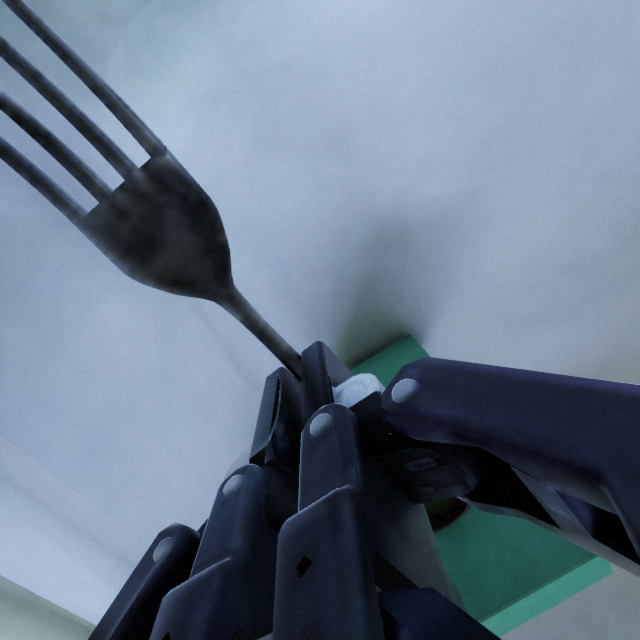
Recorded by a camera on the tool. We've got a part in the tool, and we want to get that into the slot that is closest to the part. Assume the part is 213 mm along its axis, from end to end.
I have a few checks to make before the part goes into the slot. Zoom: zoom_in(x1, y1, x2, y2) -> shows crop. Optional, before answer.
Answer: zoom_in(390, 440, 520, 570)
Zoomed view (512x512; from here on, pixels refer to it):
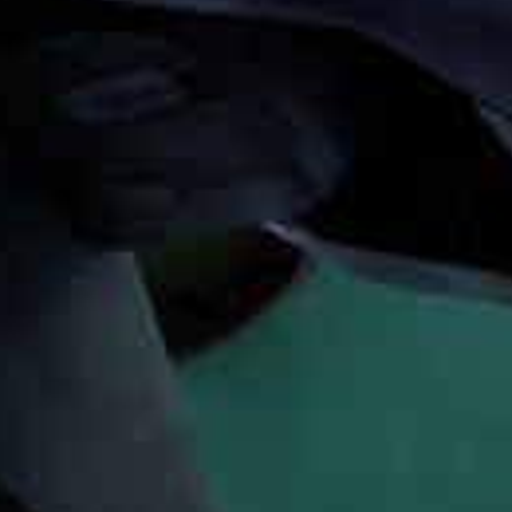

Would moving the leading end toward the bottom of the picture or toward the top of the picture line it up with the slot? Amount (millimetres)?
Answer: Down, 2 mm

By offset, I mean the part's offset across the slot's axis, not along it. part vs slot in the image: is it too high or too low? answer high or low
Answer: high

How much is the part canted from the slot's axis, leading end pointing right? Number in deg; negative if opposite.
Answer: 8
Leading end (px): [222, 277]
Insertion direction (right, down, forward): [0.49, 0.72, 0.50]

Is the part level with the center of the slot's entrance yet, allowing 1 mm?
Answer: Yes
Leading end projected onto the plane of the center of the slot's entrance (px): [224, 281]
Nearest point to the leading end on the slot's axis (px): [201, 300]
